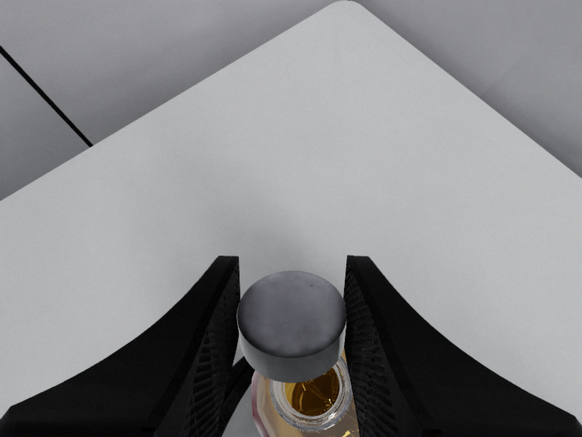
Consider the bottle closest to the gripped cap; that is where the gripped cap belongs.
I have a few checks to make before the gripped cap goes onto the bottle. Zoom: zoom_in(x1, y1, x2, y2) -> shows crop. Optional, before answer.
zoom_in(200, 227, 410, 437)
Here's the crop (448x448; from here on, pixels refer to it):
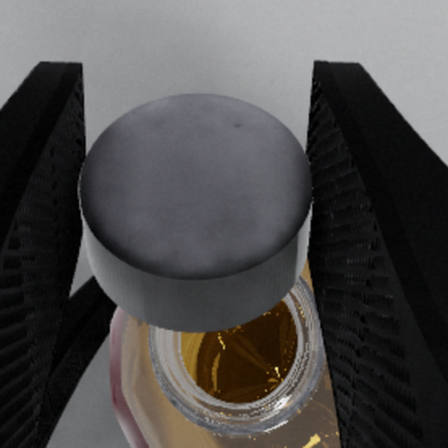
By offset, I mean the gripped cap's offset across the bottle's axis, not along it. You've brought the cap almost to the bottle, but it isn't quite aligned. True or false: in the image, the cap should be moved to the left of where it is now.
False
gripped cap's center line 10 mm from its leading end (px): [196, 184]
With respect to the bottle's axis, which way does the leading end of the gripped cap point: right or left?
left
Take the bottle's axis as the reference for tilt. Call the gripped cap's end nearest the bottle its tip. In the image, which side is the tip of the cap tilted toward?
Left
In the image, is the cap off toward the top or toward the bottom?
Top
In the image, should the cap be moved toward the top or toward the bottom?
Bottom
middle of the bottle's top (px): [229, 327]
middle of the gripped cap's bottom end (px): [197, 233]
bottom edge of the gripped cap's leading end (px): [196, 334]
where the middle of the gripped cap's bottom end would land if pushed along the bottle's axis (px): [216, 261]
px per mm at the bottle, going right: 6.4
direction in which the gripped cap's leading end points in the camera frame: [0.02, 0.79, 0.61]
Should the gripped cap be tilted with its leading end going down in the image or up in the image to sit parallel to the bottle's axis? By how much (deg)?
up, 27°
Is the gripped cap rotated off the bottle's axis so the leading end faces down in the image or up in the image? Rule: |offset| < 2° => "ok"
down
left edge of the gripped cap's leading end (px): [87, 229]
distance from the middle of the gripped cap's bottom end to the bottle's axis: 10 mm
